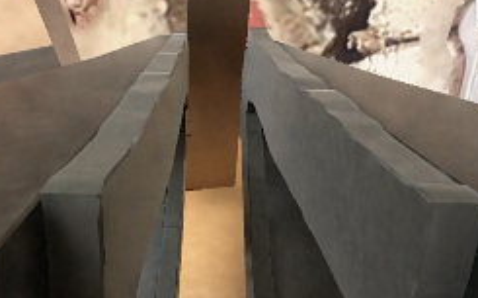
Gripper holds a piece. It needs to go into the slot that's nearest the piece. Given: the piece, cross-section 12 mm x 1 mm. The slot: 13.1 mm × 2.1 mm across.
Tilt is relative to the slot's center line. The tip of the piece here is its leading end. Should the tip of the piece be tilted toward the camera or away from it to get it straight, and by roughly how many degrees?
Toward the camera, 7°
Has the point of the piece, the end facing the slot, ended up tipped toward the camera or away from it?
Away from it
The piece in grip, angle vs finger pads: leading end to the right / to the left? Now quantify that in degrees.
Right, 1°
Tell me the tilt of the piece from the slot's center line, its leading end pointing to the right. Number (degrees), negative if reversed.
-10
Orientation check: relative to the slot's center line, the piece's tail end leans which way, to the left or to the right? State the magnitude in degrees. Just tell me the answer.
Right, 10°
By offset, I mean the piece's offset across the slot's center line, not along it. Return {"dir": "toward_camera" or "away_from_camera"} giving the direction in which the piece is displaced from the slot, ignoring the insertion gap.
{"dir": "toward_camera"}
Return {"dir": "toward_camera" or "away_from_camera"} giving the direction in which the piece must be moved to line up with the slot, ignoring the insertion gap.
{"dir": "away_from_camera"}
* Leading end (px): [209, 186]
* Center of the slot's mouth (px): [201, 186]
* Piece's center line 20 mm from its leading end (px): [210, 129]
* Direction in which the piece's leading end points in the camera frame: [-0.04, 0.66, 0.75]
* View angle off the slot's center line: 40°
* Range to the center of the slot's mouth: 11.9 cm
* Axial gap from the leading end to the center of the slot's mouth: 4 mm
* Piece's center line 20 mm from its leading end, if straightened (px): [190, 126]
